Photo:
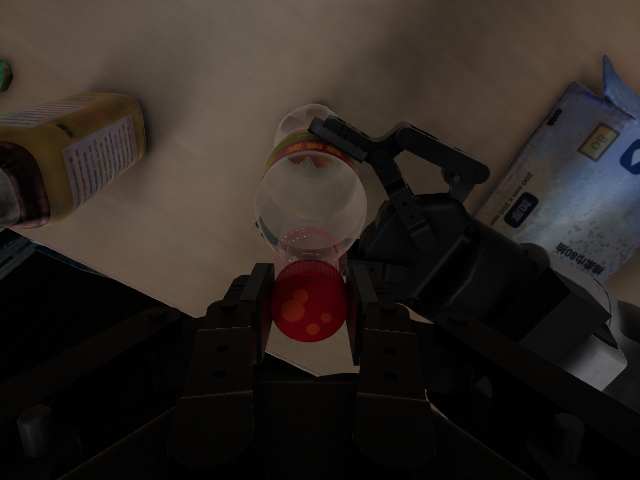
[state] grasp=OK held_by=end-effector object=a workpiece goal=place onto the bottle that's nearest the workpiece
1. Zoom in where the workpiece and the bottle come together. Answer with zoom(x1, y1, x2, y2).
zoom(260, 240, 370, 350)
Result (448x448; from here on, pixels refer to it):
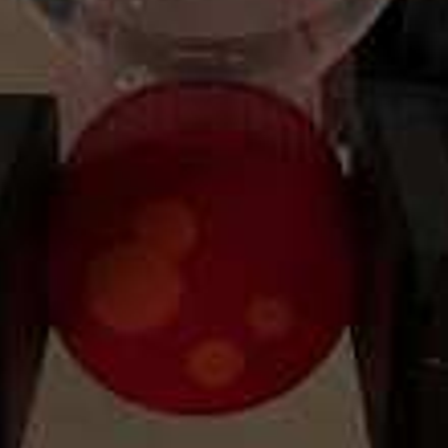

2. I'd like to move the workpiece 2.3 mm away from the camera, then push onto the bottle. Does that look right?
No. That move goes the wrong way. Swing the workpiece's back end 12° away from the camera, pivoting on its leading end. Shift the workpiece 2.3 mm towards the camera. Then guide it straight on.

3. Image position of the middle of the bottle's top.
(203, 156)

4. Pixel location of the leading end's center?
(202, 212)

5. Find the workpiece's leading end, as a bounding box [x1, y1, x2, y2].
[54, 72, 349, 345]

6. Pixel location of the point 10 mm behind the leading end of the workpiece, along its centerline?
(202, 255)

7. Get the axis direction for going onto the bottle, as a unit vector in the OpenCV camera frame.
[-0.03, -0.47, 0.88]

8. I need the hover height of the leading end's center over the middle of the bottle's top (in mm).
6.6 mm

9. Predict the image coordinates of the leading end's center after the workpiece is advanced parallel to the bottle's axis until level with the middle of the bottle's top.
(201, 175)
